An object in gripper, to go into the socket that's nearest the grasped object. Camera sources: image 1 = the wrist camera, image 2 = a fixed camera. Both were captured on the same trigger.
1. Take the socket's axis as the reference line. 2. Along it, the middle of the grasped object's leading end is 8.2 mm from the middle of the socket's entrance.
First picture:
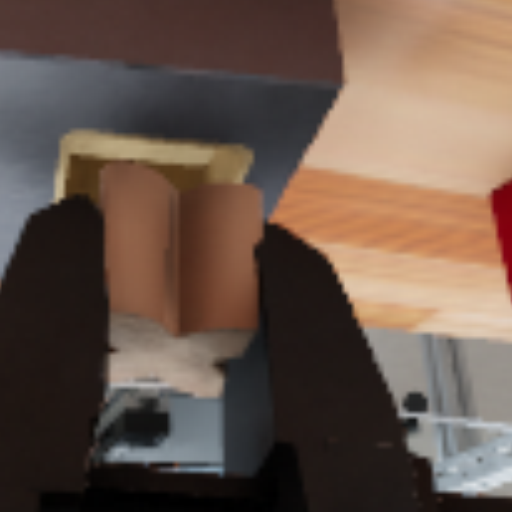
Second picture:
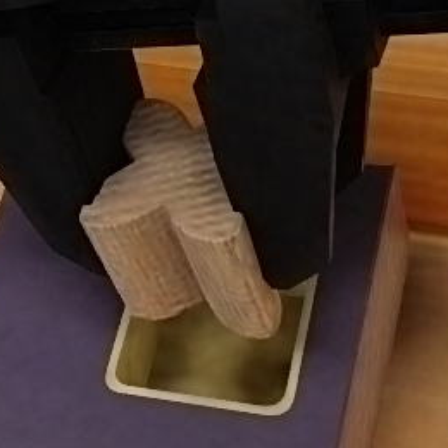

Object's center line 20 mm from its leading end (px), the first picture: (166, 329)
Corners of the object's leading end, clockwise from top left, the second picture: (175, 195), (321, 206), (273, 341), (123, 321)
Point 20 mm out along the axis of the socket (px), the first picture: (151, 298)
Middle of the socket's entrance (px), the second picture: (213, 319)
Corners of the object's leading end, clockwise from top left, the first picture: (106, 157), (269, 184), (219, 267), (76, 246)

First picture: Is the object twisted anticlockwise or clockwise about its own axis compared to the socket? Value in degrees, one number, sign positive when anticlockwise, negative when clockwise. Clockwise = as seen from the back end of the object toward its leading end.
-5

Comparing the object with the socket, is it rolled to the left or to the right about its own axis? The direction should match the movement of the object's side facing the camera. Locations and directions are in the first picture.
Right
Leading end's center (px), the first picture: (168, 217)
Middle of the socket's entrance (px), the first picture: (149, 189)
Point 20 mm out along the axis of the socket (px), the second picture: (183, 253)

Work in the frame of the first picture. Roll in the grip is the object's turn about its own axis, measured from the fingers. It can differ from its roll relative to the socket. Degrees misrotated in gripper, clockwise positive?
+3°
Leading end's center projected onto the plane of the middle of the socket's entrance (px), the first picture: (166, 173)
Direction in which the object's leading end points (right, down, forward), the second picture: [0.41, 0.56, 0.72]

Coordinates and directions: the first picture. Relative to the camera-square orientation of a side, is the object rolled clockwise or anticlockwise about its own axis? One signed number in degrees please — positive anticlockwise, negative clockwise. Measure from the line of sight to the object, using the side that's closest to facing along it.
-14
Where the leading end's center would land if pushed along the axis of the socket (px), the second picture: (232, 290)

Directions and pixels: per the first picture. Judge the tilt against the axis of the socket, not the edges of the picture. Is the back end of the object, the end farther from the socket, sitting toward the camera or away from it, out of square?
Toward the camera

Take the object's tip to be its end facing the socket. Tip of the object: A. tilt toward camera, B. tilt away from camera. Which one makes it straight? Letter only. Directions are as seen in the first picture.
A

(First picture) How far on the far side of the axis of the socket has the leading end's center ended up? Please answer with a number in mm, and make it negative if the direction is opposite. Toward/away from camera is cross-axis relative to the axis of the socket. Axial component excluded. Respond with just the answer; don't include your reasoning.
-5.2
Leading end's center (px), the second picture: (221, 264)
